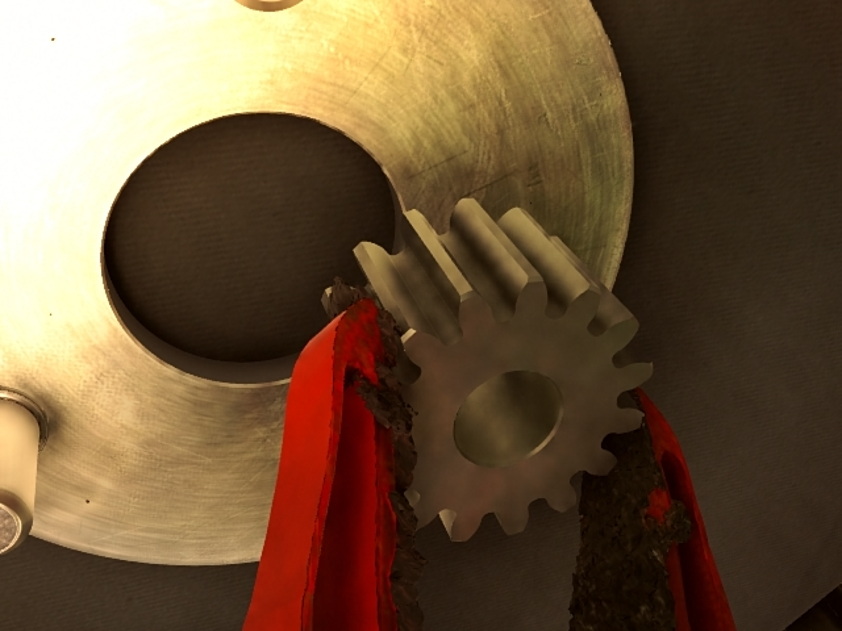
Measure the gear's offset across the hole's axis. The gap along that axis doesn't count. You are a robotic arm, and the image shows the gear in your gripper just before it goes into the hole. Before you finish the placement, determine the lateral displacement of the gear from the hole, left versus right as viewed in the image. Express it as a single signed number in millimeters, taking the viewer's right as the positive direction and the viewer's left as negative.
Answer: +23 mm

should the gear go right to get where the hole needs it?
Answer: no

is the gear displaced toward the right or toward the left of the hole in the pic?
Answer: toward the right

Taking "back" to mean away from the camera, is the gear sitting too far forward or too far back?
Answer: too far back

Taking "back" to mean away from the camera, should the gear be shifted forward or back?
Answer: forward
